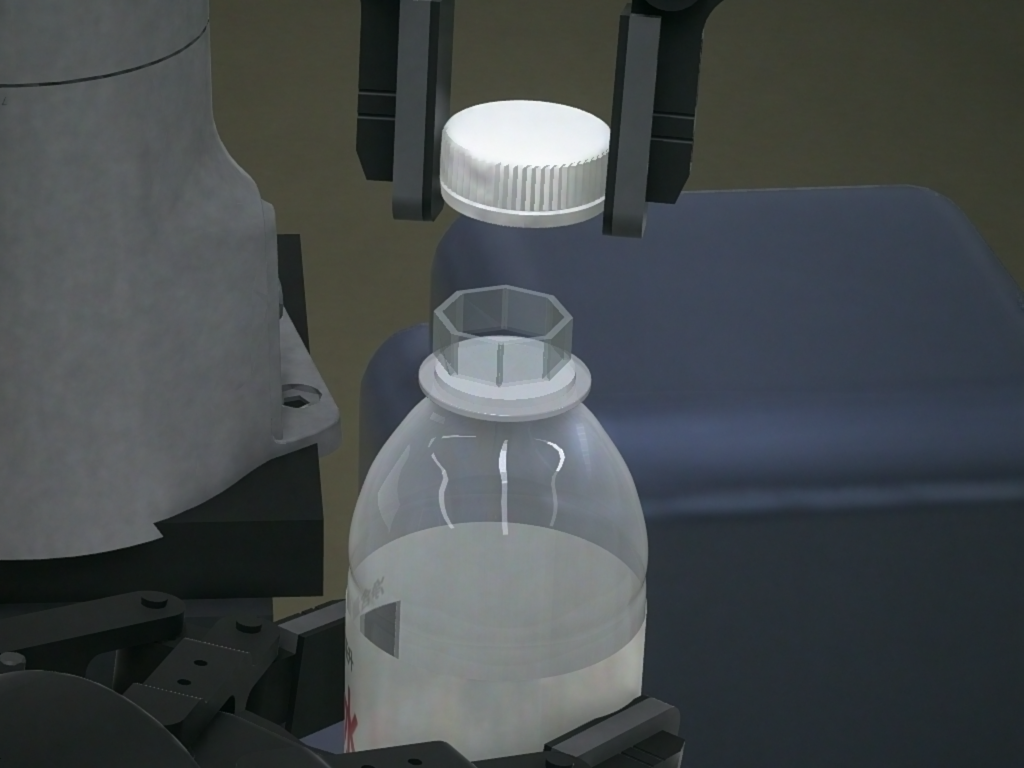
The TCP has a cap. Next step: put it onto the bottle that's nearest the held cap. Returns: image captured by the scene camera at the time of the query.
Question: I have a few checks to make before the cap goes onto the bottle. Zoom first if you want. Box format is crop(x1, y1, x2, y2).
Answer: crop(380, 110, 700, 430)
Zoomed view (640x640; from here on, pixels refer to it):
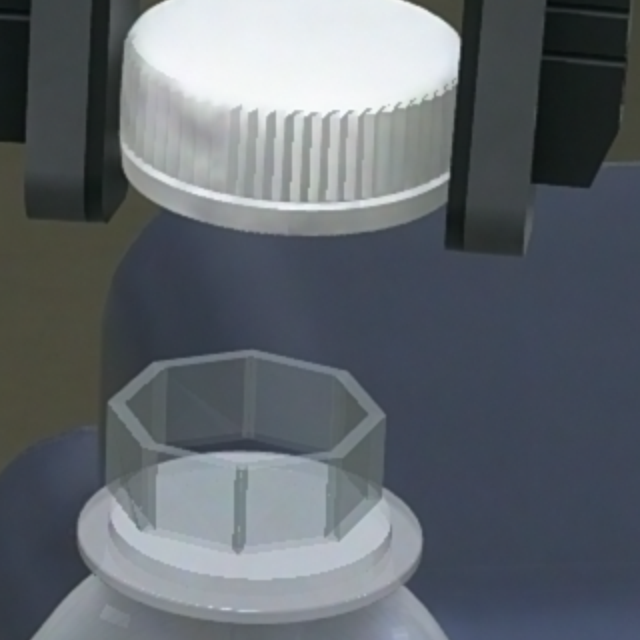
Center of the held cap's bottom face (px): (291, 169)
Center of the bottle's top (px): (245, 409)
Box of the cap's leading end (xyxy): [120, 105, 460, 237]
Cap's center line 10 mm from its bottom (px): (296, 60)
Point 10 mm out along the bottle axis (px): (249, 306)
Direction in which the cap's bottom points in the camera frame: [-0.05, 0.89, 0.45]
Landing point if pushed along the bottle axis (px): (280, 425)
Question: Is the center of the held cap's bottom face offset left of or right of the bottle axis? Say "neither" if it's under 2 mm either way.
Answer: Right
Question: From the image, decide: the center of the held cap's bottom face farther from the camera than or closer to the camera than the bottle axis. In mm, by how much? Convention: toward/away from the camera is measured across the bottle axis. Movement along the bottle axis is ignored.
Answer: 3 mm closer
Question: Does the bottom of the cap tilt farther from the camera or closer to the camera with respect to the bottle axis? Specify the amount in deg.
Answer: 1° closer
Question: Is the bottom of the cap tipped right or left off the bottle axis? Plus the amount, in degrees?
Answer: 1° left
